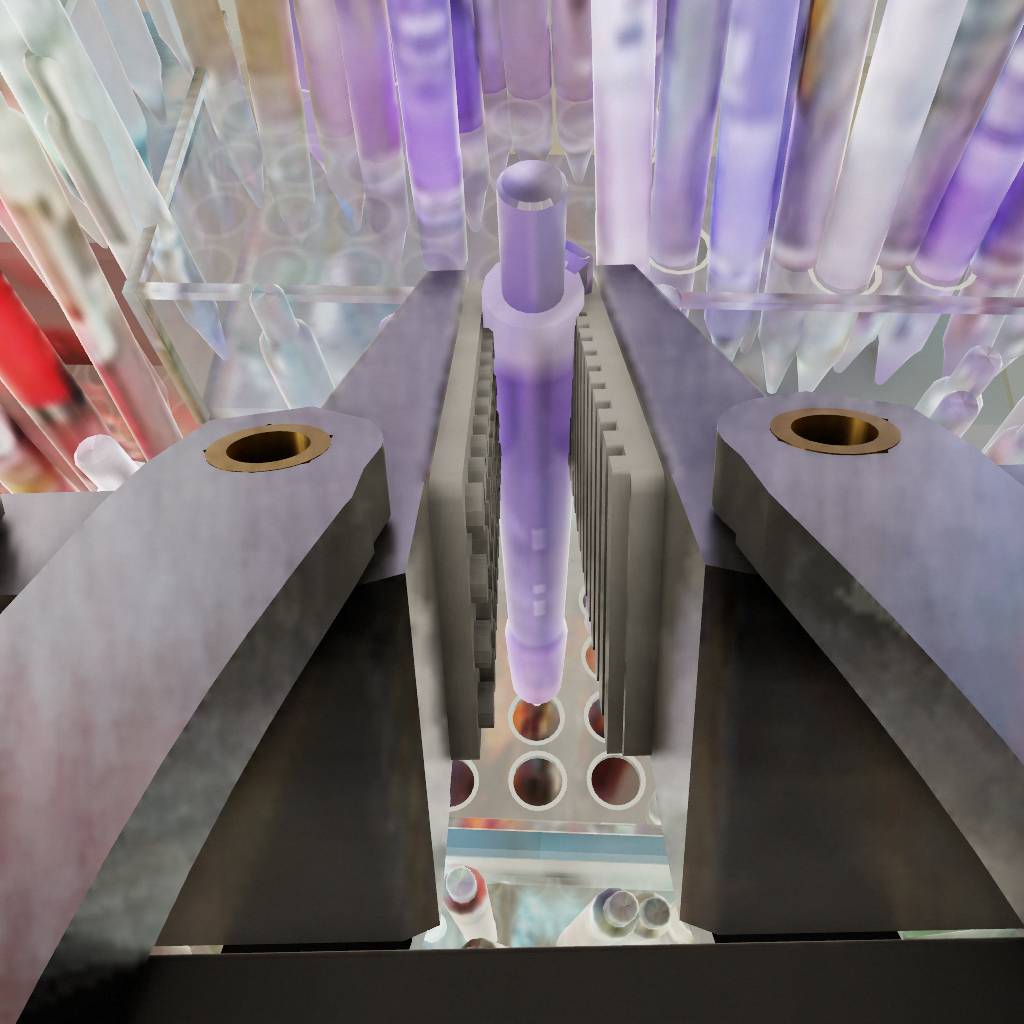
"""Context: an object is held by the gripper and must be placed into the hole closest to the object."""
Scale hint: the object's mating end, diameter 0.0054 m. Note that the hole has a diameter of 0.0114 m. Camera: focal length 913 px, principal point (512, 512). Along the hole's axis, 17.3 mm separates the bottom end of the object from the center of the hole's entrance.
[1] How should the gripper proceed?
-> It's lined up and straight, so guide it straight in.

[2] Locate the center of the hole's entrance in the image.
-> (536, 716)

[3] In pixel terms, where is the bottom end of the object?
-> (537, 702)

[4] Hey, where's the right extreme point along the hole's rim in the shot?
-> (560, 716)

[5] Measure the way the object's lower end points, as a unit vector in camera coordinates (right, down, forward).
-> [0.03, 0.48, 0.88]

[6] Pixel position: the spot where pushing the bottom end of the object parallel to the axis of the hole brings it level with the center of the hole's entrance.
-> (536, 723)
